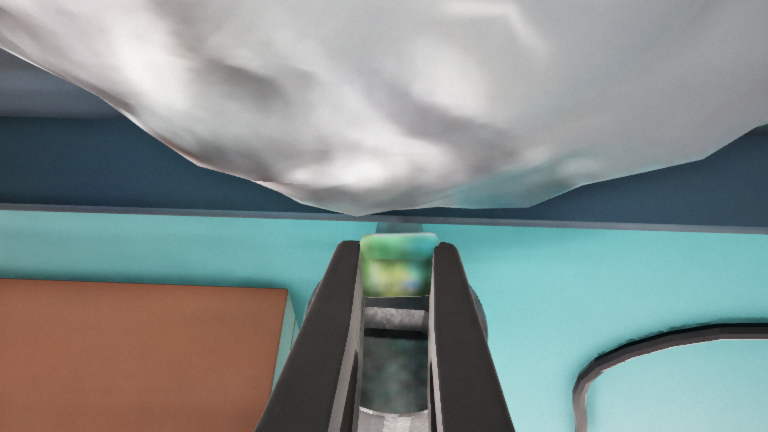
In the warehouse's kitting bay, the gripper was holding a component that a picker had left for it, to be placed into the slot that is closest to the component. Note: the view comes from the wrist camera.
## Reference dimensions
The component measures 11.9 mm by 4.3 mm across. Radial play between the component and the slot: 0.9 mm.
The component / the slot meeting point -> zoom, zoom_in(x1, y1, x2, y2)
zoom_in(320, 210, 480, 370)
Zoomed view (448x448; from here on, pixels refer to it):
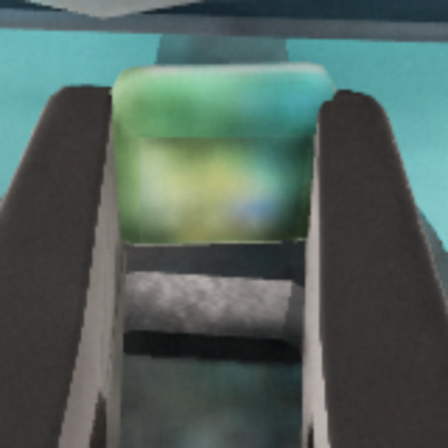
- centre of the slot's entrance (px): [212, 317]
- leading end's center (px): [215, 222]
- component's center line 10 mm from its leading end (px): [222, 126]
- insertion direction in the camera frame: [-0.04, 0.61, 0.79]
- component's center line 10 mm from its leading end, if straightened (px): [226, 125]
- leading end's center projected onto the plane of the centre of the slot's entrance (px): [203, 329]

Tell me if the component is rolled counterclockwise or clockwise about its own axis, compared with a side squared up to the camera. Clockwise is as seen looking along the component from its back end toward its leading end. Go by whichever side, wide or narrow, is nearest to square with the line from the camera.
counterclockwise

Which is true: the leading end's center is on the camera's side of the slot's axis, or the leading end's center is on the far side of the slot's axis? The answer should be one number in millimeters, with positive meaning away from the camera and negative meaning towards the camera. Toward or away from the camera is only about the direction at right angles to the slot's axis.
-0.9

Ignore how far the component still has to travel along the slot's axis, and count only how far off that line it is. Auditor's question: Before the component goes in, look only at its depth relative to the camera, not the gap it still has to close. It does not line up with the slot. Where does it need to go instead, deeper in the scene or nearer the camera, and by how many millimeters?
Deeper in the scene, 0.9 mm

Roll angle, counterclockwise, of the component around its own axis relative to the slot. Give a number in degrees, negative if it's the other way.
5

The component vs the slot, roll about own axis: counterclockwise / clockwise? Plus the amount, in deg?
5 deg counterclockwise

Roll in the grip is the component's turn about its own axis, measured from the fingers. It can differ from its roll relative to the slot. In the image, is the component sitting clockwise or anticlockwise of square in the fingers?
anticlockwise

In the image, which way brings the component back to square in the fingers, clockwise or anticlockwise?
clockwise

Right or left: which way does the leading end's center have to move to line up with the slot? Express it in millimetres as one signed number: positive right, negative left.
0.5
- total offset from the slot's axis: 1.0 mm
